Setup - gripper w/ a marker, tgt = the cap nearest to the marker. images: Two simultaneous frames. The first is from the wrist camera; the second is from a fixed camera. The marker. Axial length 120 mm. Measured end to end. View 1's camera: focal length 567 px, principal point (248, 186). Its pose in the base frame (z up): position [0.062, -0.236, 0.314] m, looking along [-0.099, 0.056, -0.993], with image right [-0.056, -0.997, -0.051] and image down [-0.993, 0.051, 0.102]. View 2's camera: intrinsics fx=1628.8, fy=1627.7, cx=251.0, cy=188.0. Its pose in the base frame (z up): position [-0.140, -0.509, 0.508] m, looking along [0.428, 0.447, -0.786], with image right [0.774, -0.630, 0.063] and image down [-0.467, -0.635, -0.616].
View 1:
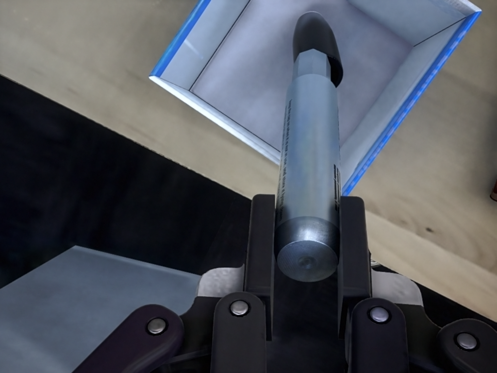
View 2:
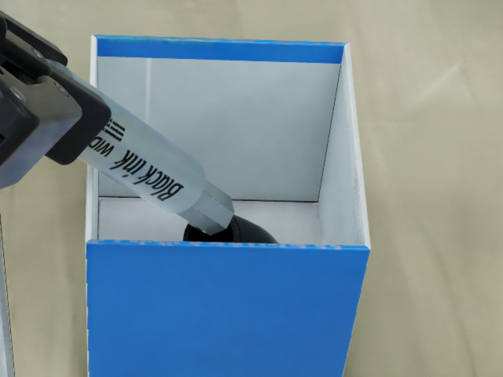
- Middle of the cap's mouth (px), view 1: (319, 75)
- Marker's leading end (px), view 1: (311, 65)
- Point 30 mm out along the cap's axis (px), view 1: (325, 115)
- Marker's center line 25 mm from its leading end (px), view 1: (310, 94)
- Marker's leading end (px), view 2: (213, 212)
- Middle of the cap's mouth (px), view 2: (210, 238)
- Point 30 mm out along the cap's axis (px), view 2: (170, 223)
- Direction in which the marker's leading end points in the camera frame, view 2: [0.43, 0.31, 0.85]
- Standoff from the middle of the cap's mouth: 3.9 mm
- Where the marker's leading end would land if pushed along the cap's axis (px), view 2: (218, 215)
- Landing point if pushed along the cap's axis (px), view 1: (311, 61)
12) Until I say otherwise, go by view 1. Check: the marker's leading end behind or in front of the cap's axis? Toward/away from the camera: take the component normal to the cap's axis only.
In front
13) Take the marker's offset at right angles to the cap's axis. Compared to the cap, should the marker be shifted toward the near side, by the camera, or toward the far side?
Toward the far side, 8.5 mm.
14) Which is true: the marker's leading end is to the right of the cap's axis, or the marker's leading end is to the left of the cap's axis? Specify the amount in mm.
2.5 mm left
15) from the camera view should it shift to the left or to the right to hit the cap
to the right
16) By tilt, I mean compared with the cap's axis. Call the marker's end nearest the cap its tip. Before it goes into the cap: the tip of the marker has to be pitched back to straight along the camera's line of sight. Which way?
Toward the lens
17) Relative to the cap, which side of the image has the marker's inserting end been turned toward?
Right
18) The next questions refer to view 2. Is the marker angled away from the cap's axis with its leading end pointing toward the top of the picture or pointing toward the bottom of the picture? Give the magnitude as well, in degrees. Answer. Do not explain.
6 degrees down
